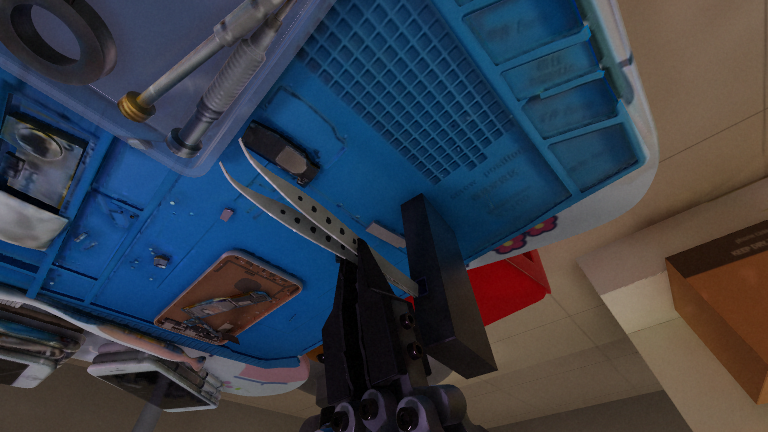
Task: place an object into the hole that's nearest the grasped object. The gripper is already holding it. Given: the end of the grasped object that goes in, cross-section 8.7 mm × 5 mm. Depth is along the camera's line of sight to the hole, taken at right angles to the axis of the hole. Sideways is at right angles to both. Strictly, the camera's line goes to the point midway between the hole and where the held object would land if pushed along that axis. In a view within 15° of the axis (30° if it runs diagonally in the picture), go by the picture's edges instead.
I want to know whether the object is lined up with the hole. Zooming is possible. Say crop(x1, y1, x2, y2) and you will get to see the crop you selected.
crop(350, 250, 450, 350)
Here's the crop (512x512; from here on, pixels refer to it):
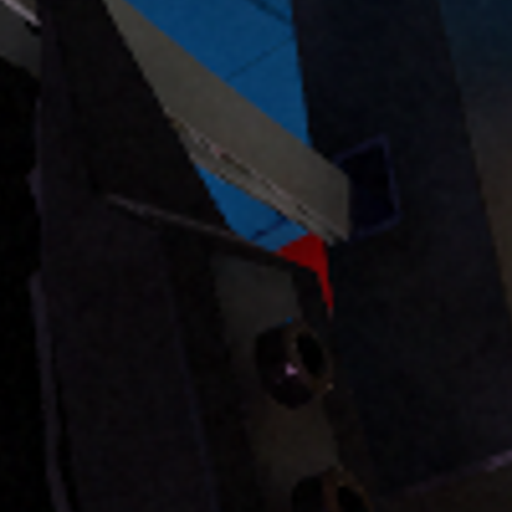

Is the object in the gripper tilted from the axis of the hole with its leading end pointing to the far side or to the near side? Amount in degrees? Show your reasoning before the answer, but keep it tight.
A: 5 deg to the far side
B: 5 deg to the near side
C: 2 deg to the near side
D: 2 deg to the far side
If it were straight, the object would be seen about 42° from end-on
It's seen about 47° from end-on
Its back end leans 47 - 42 = 5° to the far side, so its leading end points to the near side
Answer: B

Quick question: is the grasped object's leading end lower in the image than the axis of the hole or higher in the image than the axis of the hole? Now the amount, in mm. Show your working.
Leading end at (338, 209), hole at (366, 188)
Gap along the axis ≈ 3.4 mm
Pushed straight in, it lands at (355, 223)
Its miss has a component of 33.6 px toward the bottom of the picture
Scale that way ≈ 9.43 px/mm
Offset = 33.6 / 9.43 = 3.6 mm
Answer: 3.6 mm lower

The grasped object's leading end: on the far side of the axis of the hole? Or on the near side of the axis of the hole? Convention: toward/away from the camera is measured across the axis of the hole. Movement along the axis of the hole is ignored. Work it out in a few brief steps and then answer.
Leading end at (338, 209), hole at (366, 188)
Gap along the axis ≈ 3.4 mm
Pushed straight in, it lands at (355, 223)
Its miss has a component of 13.9 px to the near side
Scale that way ≈ 7.25 px/mm
Offset = 13.9 / 7.25 = 1.9 mm
Answer: Near side
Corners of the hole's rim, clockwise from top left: (338, 162), (382, 142), (395, 216), (349, 236)
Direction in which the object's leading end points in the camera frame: [0.67, 0.55, 0.50]
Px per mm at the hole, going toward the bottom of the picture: 9.4
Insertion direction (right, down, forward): [0.59, 0.58, 0.56]
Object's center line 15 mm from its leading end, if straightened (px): (258, 142)
